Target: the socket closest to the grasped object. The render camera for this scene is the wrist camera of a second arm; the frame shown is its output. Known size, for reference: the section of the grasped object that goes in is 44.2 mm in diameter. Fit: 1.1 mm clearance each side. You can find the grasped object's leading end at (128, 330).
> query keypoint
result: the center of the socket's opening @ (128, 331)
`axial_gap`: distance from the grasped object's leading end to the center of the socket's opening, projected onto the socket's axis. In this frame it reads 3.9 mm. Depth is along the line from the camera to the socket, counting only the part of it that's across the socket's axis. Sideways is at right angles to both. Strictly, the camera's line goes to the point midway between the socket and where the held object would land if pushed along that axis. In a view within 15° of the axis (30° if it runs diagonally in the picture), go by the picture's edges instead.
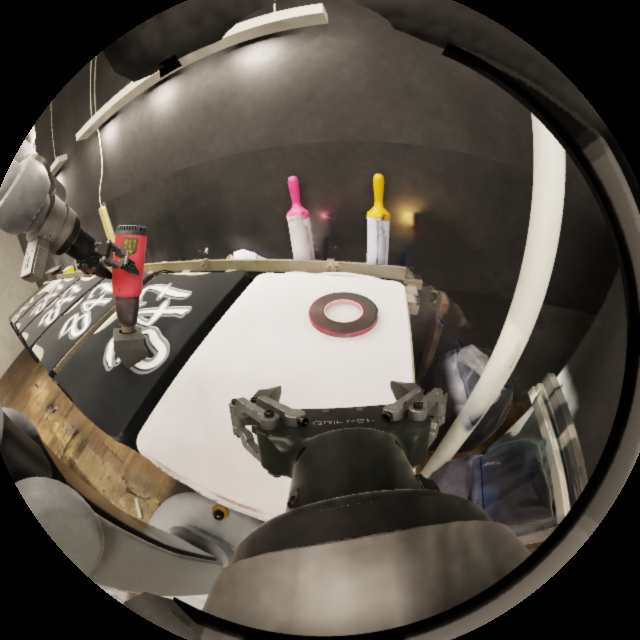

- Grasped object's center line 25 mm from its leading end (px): (127, 320)
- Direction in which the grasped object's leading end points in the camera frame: [-0.15, 0.97, 0.20]
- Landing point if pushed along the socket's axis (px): (128, 332)

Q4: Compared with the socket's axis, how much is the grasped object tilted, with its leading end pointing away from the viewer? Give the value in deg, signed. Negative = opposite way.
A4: +1

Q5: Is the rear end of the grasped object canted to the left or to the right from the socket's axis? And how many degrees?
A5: 1° left
